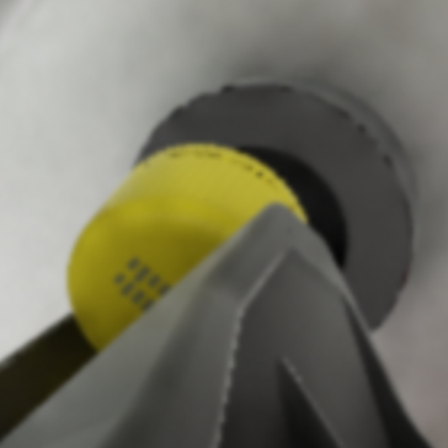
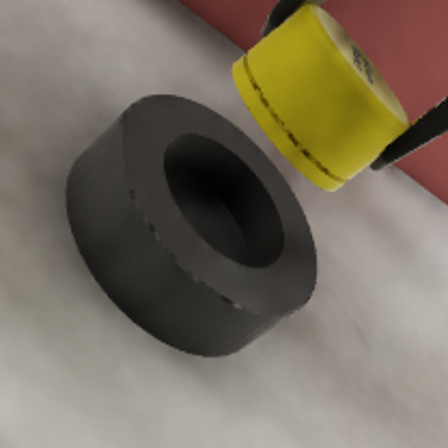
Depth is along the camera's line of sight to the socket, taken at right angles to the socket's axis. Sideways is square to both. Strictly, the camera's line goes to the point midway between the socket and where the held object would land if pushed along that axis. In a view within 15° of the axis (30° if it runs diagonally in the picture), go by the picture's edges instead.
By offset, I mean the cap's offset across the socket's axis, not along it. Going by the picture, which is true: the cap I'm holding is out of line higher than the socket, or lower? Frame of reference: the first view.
higher
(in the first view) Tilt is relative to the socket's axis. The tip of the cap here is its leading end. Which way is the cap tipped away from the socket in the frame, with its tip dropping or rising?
rising
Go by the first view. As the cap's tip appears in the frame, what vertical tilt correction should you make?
Tip tilted down
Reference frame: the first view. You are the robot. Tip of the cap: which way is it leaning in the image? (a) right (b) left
b
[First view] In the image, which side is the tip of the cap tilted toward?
Left
